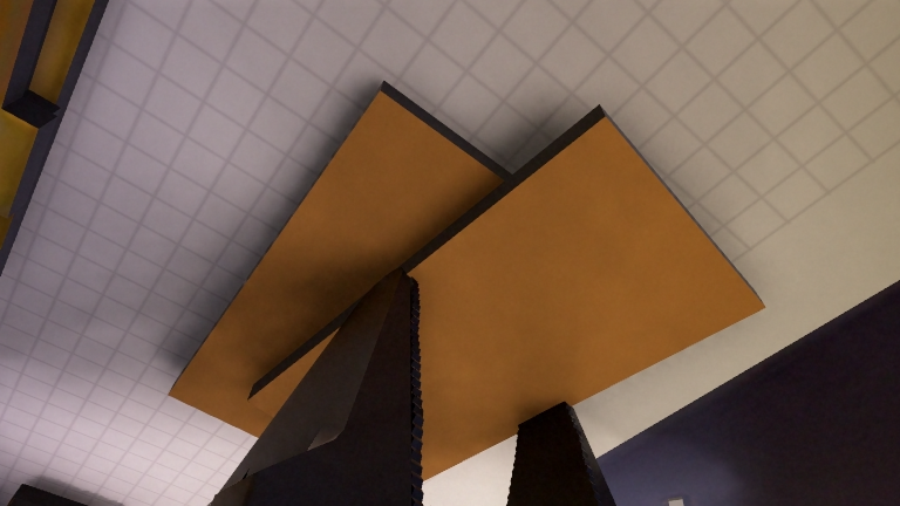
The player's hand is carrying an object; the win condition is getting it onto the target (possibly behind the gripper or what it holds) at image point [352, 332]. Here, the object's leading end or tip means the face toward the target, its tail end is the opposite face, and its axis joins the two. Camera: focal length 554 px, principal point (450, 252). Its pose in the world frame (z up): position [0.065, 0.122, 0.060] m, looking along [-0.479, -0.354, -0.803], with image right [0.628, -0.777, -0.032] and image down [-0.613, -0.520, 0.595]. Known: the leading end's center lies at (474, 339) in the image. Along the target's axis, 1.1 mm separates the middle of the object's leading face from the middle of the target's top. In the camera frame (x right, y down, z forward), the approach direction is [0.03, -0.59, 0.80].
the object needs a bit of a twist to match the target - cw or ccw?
ccw

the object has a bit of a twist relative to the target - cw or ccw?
cw

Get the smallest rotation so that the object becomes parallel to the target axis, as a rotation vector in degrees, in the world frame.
[0, 0, 0]

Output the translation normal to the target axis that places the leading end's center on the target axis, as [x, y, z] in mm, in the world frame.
[-10.5, 12.7, 0.0]

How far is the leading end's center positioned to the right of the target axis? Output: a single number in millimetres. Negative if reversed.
+16.4

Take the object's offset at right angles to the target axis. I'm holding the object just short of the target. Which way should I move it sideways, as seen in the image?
Left.

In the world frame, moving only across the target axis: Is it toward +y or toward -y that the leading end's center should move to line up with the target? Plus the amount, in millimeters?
+y, 12.7 mm
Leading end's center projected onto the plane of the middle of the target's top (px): (474, 333)
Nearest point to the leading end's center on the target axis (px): (351, 338)
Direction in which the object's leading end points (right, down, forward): [0.02, -0.59, 0.80]

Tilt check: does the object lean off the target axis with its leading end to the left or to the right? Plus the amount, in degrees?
0 degrees

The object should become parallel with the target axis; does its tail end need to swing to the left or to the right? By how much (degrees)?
0 degrees

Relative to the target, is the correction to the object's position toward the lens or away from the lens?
Away from the lens

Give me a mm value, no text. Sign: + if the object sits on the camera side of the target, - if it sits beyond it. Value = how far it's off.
2.2
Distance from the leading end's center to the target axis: 16.5 mm
